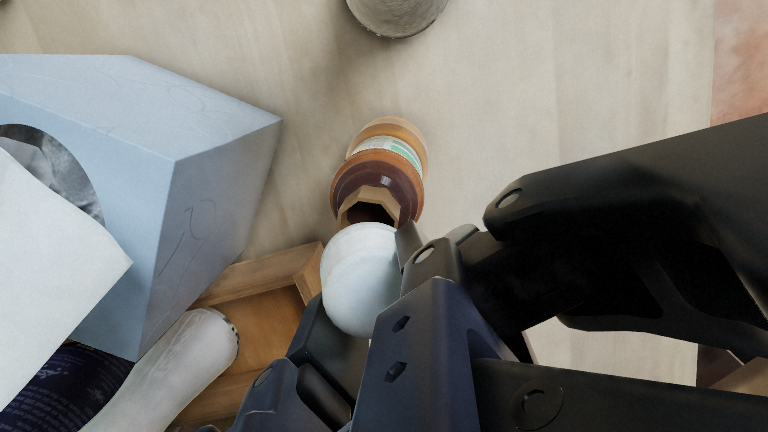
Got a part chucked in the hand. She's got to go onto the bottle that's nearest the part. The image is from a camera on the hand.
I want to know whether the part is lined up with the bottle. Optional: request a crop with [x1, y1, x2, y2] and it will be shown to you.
[290, 180, 450, 340]
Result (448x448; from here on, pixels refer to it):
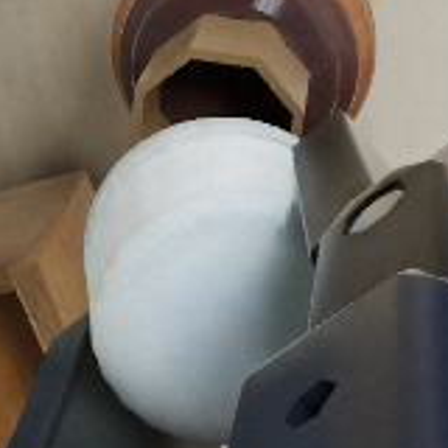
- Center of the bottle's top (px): (215, 133)
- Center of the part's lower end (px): (219, 242)
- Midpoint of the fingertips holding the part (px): (258, 291)
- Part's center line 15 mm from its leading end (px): (231, 308)
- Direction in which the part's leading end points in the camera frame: [-0.11, -0.32, 0.94]
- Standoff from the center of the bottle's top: 28.6 mm
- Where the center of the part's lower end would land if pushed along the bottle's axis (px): (245, 144)
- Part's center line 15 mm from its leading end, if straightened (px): (201, 312)
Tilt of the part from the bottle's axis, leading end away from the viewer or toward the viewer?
Away
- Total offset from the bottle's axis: 4.3 mm
